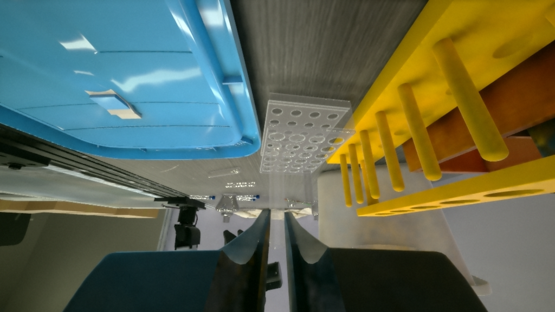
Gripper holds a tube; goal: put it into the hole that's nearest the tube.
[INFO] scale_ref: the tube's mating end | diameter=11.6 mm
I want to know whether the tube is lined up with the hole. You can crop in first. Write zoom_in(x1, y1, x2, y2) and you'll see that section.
zoom_in(240, 120, 340, 220)
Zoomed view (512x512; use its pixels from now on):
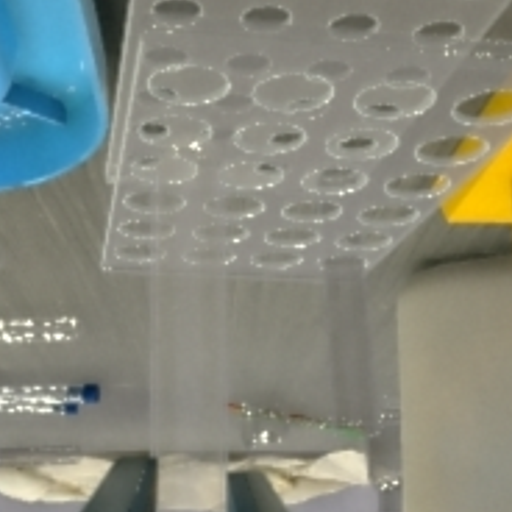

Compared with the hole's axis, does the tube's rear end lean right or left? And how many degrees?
Right, 1°

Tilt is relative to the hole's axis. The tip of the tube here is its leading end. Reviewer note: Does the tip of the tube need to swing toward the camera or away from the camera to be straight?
The tip needs to swing 12° away from the camera.

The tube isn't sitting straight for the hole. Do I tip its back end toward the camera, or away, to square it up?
Toward

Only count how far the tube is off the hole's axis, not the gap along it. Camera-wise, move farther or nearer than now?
Farther

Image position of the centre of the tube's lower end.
(187, 132)

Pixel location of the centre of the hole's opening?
(188, 86)

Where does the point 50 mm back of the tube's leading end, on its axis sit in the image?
(189, 451)

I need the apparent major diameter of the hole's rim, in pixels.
78 px

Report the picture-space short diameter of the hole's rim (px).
37 px

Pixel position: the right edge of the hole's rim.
(228, 86)

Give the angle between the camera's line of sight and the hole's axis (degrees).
61°

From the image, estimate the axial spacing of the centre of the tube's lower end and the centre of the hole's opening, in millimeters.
12.1 mm

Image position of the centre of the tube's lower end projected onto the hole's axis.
(188, 149)

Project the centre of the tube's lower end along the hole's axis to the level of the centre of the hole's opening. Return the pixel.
(188, 67)
